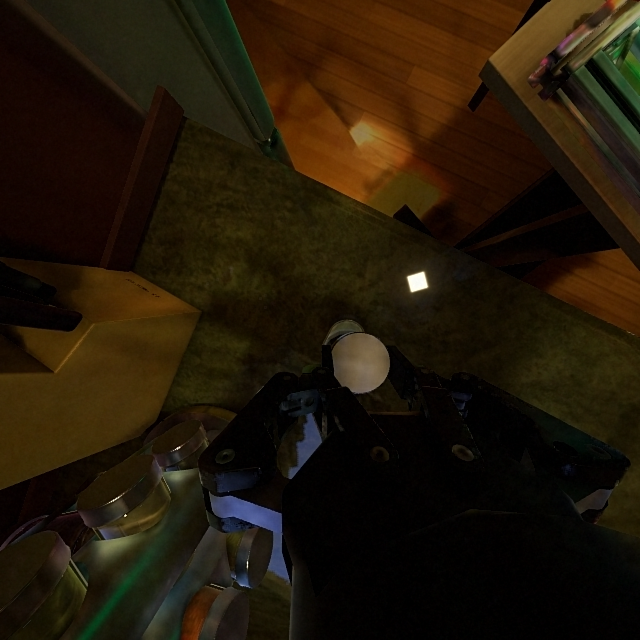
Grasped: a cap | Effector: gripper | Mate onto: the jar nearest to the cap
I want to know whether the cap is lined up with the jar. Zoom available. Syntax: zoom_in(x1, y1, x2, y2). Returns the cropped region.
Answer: zoom_in(290, 280, 420, 410)
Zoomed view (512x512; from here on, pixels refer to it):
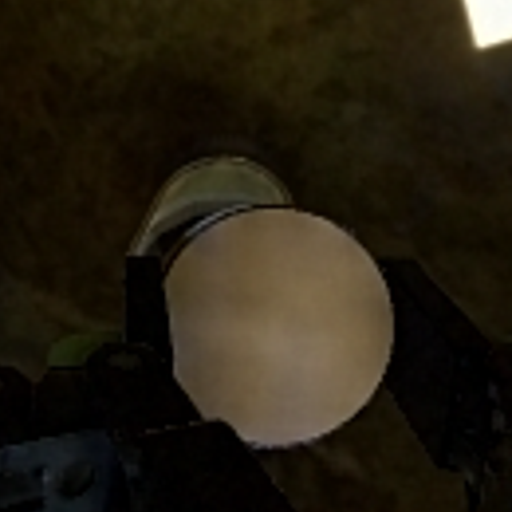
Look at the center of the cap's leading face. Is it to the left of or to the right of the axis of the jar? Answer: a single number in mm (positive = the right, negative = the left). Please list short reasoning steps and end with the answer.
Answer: Leading end at (262, 318), jar at (217, 301)
Gap along the axis ≈ 7.1 mm
Pushed straight on, it lands at (261, 307)
Its miss has a component of 43.1 px to the right
Scale that way ≈ 4.99 px/mm
Offset = 43.1 / 4.99 = 8.6 mm
Answer: 8.6
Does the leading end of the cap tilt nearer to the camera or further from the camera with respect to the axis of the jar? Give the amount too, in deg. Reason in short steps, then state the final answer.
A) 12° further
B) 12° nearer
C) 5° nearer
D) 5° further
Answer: Leading end at (262, 318)
10 mm back along its center line: (272, 323)
If it were straight, that would be at (265, 334)
The difference has a component of 10.5 px nearer to the camera
At about 5.35 px/mm, that's 10.5 / 5.35 = 2.0 mm
Its back end leans asin(2.0 / 10) = 12° that way, so its leading end points further from the camera
Answer: A
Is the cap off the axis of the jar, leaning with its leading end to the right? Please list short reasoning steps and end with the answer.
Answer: Leading end at (262, 318)
10 mm back along its center line: (272, 323)
If it were straight, that would be at (265, 334)
The difference has a component of 7.5 px to the right
At about 5.57 px/mm, that's 7.5 / 5.57 = 1.3 mm
Its back end leans asin(1.3 / 10) = 7° that way, so its leading end points to the left
Answer: No
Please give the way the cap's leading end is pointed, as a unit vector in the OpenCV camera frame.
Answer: [0.00, 0.09, 1.00]
